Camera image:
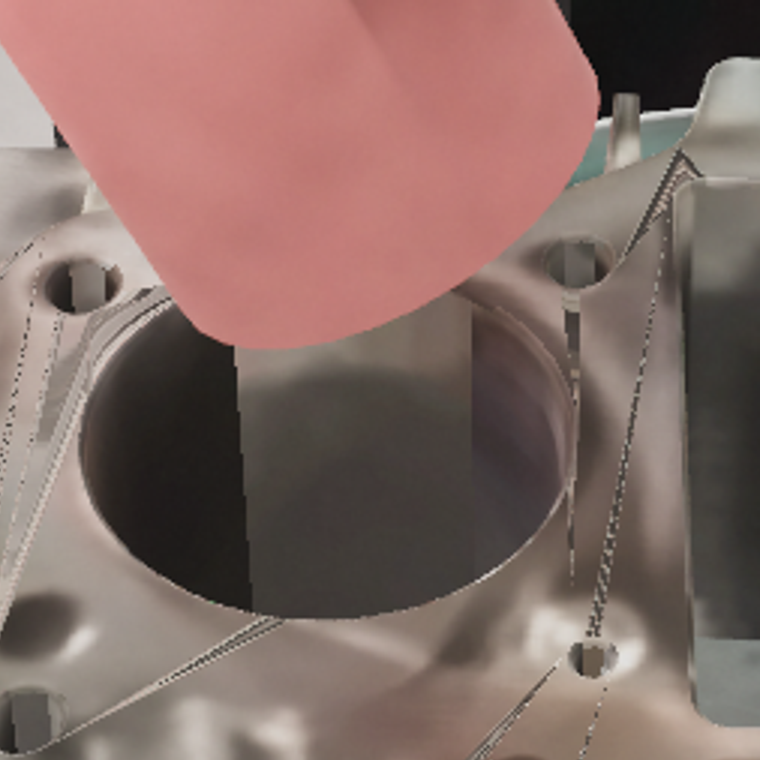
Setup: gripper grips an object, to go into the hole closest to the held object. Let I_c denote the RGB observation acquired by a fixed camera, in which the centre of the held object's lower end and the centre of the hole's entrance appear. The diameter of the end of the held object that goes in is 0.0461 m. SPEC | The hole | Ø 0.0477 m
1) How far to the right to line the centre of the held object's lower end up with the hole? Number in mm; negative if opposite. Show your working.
Lower end at [384, 184], hole at [328, 434]
Gap along the axis ≈ 21.0 mm
Pushed straight in, it lands at [389, 337]
Its miss has a component of 65.1 px to the right
Scale that way ≈ 10.1 px/mm
Offset = 65.1 / 10.1 = 6.4 mm
Answer: -6.4
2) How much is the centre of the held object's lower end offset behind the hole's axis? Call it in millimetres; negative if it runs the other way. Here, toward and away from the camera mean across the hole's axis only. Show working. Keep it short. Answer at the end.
Lower end at [384, 184], hole at [328, 434]
Gap along the axis ≈ 21.0 mm
Pushed straight in, it lands at [389, 337]
Its miss has a component of 94.3 px away from the viewer
Scale that way ≈ 7.16 px/mm
Offset = 94.3 / 7.16 = 13.2 mm
Answer: 13.2
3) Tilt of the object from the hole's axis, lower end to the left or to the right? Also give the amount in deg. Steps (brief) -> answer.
Lower end at [384, 184]
10 mm back along its center line: [336, 106]
If it were straight, that would be at [381, 106]
The difference has a component of 45.2 px to the left
At about 10.49 px/mm, that's 45.2 / 10.49 = 4.3 mm
Its tail end leans asin(4.3 / 10) = 25° that way, so its lower end points to the right
Answer: right, 25°
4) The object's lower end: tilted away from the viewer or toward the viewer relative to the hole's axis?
toward
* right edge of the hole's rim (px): [573, 424]
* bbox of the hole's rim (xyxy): [87, 268, 573, 616]
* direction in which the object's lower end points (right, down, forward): [0.43, 0.71, 0.56]
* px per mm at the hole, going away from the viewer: 7.3
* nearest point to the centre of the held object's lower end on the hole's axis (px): [320, 280]
